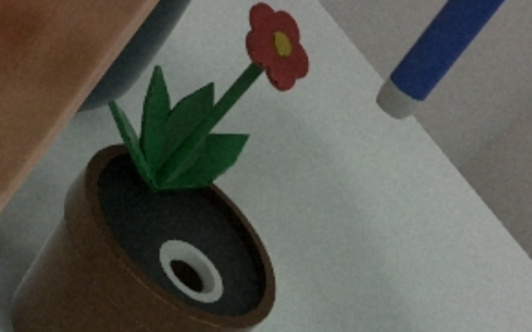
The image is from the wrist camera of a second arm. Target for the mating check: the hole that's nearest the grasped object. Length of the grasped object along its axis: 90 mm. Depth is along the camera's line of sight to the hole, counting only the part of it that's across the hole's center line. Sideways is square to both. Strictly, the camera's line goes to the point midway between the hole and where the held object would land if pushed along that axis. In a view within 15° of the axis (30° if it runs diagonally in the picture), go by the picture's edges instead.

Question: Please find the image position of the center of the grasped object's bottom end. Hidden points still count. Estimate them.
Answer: (389, 109)
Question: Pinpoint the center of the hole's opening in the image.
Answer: (191, 270)
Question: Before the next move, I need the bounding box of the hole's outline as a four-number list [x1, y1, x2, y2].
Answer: [169, 249, 213, 292]
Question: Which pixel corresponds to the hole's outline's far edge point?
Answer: (201, 260)
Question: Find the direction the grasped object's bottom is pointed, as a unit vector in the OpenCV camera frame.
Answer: [-0.49, 0.67, 0.55]
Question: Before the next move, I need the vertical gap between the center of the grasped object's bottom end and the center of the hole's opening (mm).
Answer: 70 mm
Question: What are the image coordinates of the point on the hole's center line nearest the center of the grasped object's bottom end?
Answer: (362, 96)
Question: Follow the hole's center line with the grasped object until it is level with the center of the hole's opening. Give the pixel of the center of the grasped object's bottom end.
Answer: (218, 278)
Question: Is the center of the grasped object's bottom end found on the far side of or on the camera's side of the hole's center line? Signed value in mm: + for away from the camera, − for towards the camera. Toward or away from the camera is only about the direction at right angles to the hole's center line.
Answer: +7
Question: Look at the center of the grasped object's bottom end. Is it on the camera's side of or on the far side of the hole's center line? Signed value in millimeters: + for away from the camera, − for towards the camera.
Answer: +7
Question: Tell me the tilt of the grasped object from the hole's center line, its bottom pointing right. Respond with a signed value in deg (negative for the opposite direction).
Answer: +7
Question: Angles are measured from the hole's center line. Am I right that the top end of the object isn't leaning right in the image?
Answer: Yes
